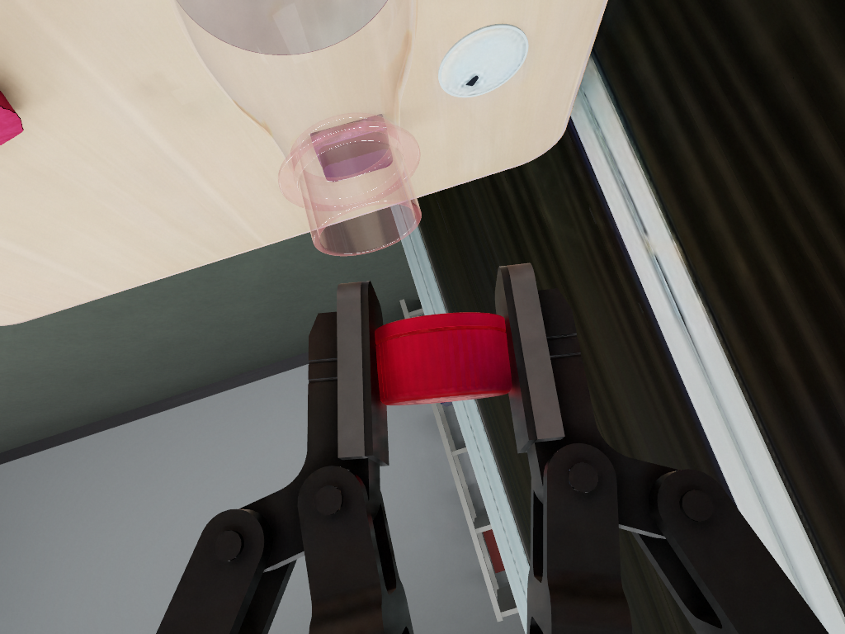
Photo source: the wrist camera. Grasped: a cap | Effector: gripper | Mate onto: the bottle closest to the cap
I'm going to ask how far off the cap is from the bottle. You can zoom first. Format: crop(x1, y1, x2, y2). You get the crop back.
crop(280, 170, 580, 470)
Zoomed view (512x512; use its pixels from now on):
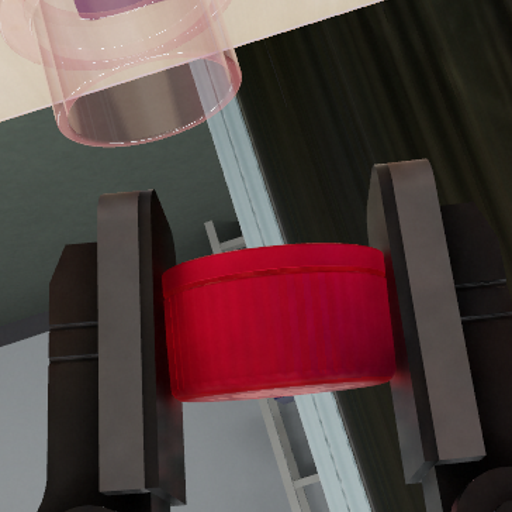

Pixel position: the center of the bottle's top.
(151, 104)

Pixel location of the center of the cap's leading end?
(272, 267)

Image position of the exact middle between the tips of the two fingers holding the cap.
(271, 249)

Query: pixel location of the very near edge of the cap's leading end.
(269, 245)

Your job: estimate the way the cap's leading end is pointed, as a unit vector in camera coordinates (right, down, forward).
[-0.09, -0.98, 0.20]

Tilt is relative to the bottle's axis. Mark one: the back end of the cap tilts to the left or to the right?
left

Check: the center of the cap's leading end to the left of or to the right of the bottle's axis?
Right

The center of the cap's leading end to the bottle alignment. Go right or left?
Left

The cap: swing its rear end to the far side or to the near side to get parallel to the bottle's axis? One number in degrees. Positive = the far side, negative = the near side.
-3

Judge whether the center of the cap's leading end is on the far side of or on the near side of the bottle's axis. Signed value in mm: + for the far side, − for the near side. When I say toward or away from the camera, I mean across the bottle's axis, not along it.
7.1

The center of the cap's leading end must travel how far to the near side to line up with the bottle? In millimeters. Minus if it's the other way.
7.1

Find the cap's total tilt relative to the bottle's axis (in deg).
12°
